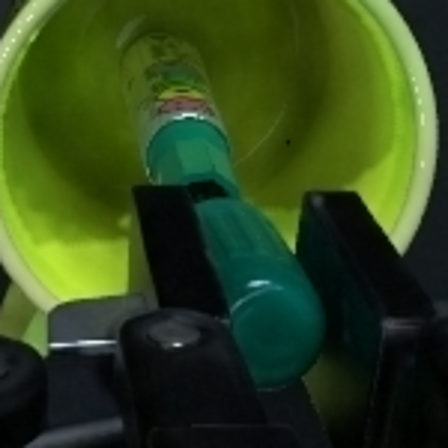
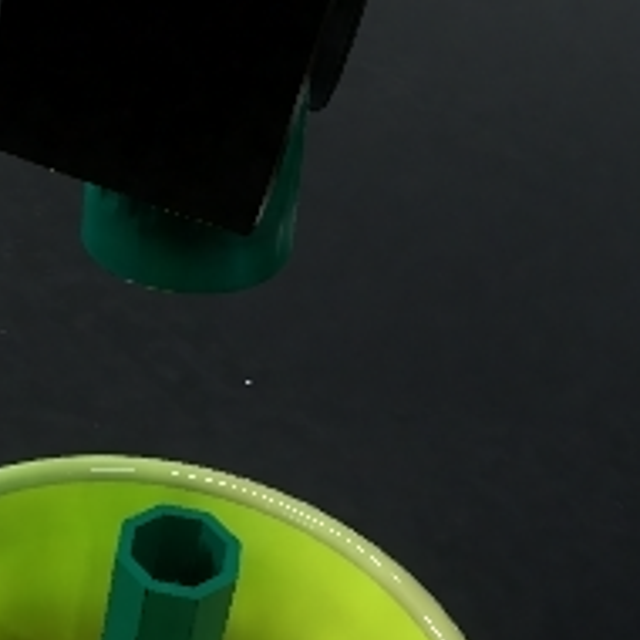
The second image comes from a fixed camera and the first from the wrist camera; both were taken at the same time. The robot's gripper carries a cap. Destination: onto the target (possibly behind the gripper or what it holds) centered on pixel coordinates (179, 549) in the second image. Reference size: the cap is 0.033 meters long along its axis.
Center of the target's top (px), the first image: (204,208)
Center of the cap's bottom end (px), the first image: (219,259)
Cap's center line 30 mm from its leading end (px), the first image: (260,329)
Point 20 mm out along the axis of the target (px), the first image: (217,248)
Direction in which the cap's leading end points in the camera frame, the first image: [-0.03, -0.22, 0.97]
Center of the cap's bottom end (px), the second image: (187,240)
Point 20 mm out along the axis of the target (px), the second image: (210,397)
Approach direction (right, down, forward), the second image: [-0.08, 0.74, 0.67]
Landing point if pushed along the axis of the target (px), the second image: (134,547)
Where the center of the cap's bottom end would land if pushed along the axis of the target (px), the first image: (195,183)
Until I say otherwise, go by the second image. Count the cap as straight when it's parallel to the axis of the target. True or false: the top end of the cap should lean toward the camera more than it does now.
True
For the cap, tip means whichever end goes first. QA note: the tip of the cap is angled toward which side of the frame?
Right
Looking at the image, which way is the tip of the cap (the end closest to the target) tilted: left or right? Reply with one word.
right
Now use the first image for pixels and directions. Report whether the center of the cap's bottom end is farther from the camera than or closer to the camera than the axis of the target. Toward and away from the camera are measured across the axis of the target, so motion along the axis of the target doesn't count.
Closer
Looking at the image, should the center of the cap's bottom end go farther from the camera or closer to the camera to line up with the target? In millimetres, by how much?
Farther, 4.5 mm
